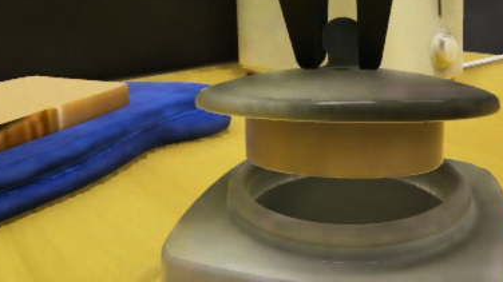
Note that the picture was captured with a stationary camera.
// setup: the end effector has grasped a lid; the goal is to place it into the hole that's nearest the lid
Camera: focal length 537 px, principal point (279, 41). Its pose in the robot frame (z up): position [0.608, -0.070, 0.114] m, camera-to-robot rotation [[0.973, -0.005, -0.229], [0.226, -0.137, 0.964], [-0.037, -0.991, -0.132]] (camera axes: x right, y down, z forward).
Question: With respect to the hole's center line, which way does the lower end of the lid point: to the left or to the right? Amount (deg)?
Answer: 1.4° left
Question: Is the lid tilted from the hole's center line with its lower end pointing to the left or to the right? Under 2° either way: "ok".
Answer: ok
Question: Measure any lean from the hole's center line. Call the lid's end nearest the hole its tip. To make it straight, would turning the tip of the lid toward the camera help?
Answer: No
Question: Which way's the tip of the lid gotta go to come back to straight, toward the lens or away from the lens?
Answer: Away
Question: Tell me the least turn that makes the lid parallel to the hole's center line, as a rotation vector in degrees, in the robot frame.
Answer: [10, 0, 0]
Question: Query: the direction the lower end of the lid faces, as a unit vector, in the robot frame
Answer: [0.00, -0.18, -0.98]
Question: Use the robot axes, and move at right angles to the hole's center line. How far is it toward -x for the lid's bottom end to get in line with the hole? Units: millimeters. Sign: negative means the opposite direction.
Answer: 0
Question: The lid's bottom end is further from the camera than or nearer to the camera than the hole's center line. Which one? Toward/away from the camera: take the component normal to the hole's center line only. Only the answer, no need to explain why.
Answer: nearer
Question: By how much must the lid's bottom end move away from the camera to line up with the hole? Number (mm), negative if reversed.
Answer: 7
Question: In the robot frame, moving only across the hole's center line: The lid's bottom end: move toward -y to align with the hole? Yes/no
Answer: no
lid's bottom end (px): (342, 158)
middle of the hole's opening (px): (345, 175)
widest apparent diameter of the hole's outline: 206 px
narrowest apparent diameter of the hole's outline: 78 px
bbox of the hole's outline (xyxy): [245, 142, 450, 221]
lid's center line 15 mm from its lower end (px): (342, 78)
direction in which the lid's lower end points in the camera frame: [-0.01, 1.00, -0.04]
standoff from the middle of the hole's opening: 6 mm
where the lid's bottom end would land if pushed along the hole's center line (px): (343, 188)
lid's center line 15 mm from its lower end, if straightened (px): (340, 80)
